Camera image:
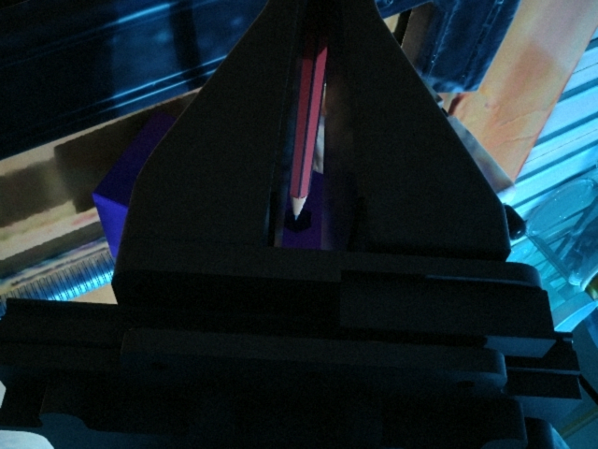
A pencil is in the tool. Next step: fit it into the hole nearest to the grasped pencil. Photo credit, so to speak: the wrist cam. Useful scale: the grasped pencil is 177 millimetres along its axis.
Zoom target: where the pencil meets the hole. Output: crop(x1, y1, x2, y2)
crop(250, 140, 370, 260)
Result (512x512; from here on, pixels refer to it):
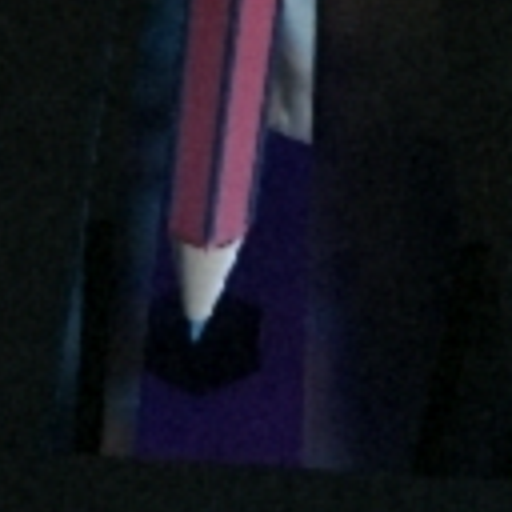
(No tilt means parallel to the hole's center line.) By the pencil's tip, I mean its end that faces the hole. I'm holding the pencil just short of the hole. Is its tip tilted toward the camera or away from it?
Away from the camera.
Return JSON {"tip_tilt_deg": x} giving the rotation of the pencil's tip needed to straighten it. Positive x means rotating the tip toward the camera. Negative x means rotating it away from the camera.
{"tip_tilt_deg": 7}
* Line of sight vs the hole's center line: 34°
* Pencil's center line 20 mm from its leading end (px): (208,213)
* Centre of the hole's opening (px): (199,337)
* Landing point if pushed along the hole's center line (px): (193,345)
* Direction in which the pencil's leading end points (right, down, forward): [-0.06, 0.45, 0.89]
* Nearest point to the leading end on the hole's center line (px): (200,330)
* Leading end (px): (193,338)
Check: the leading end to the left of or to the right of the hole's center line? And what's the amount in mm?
0.4 mm left
